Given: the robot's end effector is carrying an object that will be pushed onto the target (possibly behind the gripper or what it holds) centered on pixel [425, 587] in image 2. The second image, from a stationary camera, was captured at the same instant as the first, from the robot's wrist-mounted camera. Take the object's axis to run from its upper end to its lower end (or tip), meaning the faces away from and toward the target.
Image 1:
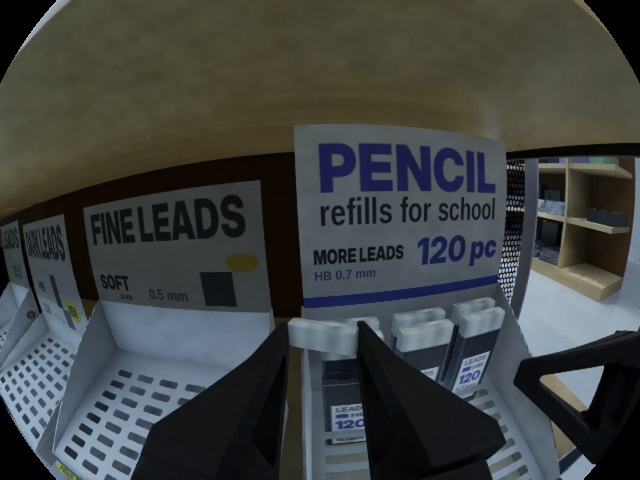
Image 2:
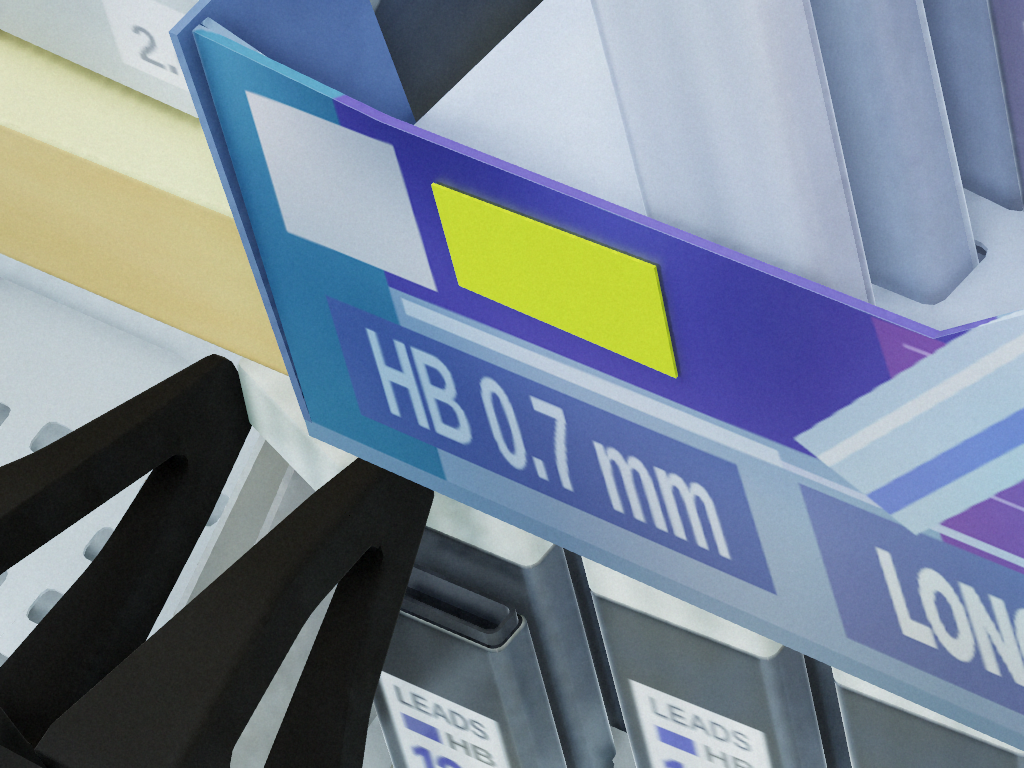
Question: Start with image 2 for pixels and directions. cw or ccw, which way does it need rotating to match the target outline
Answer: ccw

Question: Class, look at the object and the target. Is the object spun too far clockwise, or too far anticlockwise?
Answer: clockwise

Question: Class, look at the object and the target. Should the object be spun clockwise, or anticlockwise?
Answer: anticlockwise

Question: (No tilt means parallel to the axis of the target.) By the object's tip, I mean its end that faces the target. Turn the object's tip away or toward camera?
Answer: away

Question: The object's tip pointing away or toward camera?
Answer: toward

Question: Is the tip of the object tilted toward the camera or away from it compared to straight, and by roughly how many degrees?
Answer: Toward the camera, 2°

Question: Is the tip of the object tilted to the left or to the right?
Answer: The tip is tilted to the left.

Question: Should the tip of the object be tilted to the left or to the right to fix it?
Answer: The tip should be tilted to the right.

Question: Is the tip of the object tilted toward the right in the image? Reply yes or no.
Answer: no

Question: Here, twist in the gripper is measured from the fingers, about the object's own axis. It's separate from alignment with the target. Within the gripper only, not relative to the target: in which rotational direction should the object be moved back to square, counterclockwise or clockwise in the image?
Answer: Counterclockwise

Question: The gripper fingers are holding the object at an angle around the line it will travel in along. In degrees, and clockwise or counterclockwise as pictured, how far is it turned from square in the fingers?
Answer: 19 degrees, clockwise

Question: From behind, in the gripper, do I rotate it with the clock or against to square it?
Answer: against

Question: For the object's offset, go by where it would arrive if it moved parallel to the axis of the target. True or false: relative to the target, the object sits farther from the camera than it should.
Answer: True

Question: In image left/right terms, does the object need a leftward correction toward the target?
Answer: No

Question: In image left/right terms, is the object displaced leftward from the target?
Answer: Yes
